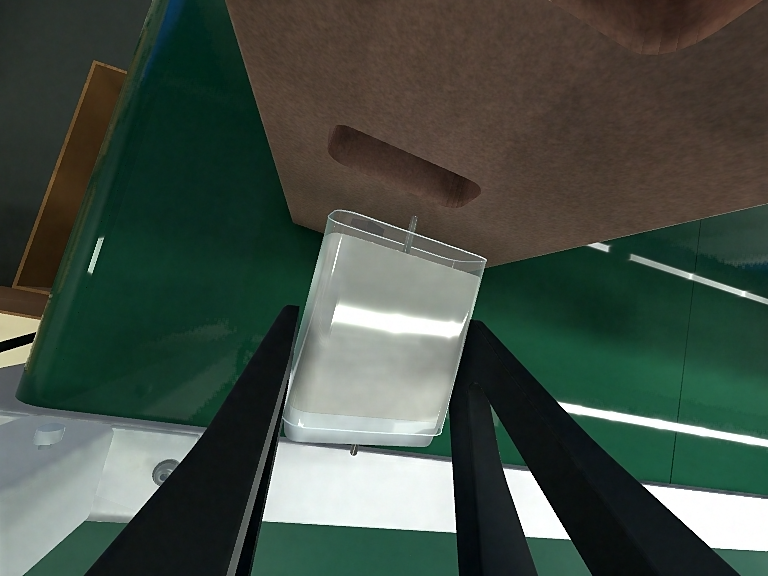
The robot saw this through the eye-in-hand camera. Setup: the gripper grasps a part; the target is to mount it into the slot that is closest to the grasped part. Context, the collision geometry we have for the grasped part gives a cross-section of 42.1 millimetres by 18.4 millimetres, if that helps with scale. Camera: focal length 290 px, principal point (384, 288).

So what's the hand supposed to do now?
Swing the part's tail end 2° to the left and 7° nearer to the camera, pivoting on its leading end. Turn it 9° anticlockwise, as seen from its tail end. Move the part 6.6 mm to the left and 3.1 mm further from the camera. Then slide it straight in.
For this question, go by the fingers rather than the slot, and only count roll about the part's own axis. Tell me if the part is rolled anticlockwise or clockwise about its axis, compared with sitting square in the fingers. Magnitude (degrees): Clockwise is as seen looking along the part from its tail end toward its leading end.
Clockwise, 7°
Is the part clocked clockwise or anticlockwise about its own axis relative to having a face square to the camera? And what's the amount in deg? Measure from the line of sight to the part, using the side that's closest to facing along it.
Clockwise, 23°
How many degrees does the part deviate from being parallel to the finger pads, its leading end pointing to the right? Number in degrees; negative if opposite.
+6
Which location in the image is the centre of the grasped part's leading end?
(415, 216)
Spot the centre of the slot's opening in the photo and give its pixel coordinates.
(403, 172)
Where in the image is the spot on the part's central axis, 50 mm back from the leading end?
(366, 402)
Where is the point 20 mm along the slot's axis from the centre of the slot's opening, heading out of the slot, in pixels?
(381, 239)
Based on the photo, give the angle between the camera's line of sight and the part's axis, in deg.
75°
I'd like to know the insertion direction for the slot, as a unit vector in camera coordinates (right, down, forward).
[0.29, -0.95, 0.12]
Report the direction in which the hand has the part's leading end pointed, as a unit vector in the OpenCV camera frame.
[0.25, -0.97, 0.00]
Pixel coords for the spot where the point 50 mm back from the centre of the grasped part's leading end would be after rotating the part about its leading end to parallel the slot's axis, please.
(357, 409)
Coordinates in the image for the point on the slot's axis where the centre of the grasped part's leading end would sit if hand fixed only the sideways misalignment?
(390, 213)
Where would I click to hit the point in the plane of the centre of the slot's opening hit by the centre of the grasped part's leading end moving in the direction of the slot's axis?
(428, 173)
